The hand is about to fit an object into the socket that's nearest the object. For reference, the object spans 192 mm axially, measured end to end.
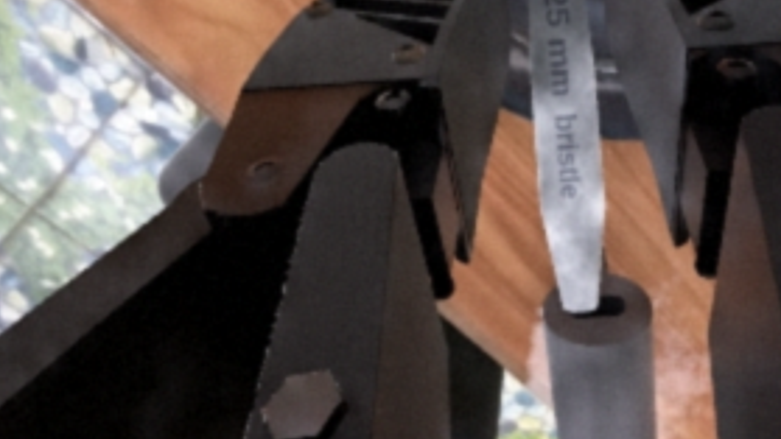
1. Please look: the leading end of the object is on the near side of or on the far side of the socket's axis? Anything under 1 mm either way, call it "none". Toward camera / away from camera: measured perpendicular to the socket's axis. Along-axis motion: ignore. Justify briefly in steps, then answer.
Leading end at [580, 303], socket at [596, 306]
Gap along the axis ≈ 7.3 mm
Pushed straight in, it lands at [582, 325]
Its miss has a component of 18.3 px to the near side
Scale that way ≈ 2.56 px/mm
Offset = 18.3 / 2.56 = 7.1 mm
=> Near side

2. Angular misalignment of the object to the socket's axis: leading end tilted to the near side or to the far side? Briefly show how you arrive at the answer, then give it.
If it were straight, the object would be seen about 50° from end-on
It's seen about 48° from end-on
Its back end leans 50 - 48 = 2° to the near side, so its leading end points to the far side
=> Far side

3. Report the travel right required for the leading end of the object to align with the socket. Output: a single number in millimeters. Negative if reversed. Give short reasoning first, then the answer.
Leading end at [580, 303], socket at [596, 306]
Gap along the axis ≈ 7.3 mm
Pushed straight in, it lands at [582, 325]
Its miss has a component of 15.7 px left
Scale that way ≈ 3.73 px/mm
Offset = 15.7 / 3.73 = 4.2 mm
=> 4.2

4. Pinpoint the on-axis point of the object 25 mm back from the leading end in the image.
[573, 223]

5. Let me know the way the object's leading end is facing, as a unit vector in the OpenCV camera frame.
[0.11, 0.90, 0.43]

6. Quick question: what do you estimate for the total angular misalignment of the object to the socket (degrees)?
2
